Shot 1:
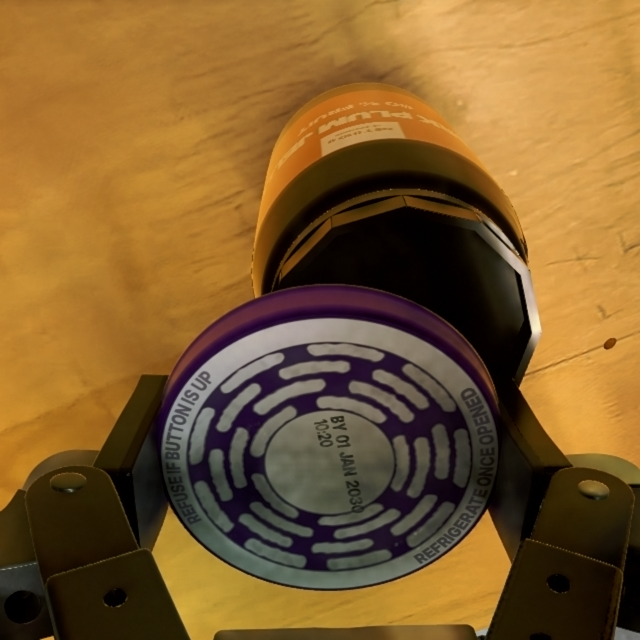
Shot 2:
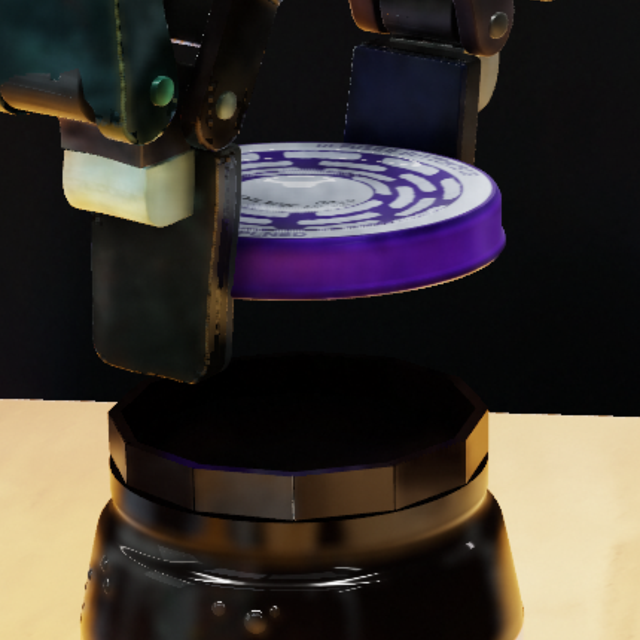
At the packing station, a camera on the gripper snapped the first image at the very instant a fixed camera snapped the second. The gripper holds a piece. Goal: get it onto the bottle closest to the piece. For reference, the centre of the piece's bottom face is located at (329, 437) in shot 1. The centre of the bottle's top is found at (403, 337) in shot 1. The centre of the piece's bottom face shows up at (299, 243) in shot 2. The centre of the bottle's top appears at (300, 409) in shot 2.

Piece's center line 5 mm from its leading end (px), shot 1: (329, 453)
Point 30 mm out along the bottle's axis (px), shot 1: (422, 416)
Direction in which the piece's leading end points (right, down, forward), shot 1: [0.00, -0.45, 0.89]
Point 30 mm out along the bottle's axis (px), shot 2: (296, 225)
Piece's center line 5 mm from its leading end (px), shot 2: (298, 213)
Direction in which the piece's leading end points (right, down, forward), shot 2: [0.00, 0.95, 0.30]
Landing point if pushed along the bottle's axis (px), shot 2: (301, 369)
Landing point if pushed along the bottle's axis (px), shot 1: (327, 380)

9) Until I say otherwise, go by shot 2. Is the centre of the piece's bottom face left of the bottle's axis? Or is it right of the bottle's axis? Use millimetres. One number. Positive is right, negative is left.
0.3

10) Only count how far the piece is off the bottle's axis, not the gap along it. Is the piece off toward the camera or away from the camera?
away from the camera

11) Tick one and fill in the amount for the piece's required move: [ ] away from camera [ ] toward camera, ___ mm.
Toward camera, 19.8 mm

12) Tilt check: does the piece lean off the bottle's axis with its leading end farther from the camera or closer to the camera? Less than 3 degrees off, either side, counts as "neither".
neither

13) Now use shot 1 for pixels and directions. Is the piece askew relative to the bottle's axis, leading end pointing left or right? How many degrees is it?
1 degree right
